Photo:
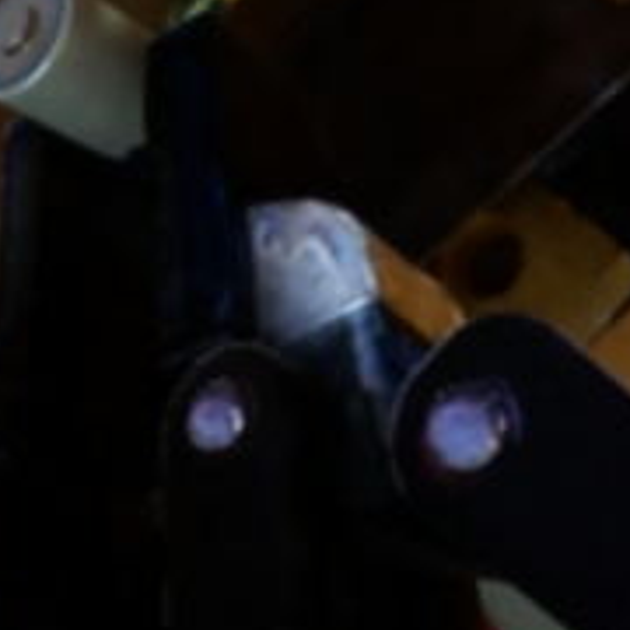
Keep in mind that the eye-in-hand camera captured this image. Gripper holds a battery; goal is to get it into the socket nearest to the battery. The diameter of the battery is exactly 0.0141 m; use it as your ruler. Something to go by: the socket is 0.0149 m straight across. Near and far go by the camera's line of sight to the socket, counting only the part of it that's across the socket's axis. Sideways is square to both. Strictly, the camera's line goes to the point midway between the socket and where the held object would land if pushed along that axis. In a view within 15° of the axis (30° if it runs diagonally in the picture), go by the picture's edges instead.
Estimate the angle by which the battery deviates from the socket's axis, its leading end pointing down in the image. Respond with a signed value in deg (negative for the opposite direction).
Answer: 0

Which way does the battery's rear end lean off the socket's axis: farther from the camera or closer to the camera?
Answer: farther

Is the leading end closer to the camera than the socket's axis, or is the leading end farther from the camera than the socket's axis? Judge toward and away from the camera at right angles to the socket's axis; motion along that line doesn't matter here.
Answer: farther
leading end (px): (298,193)
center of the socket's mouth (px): (478,255)
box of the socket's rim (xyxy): [435, 212, 523, 299]
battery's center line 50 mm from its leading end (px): (13,27)
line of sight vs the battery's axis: 40°
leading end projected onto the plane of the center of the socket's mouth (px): (423,260)
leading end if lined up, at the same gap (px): (370,184)
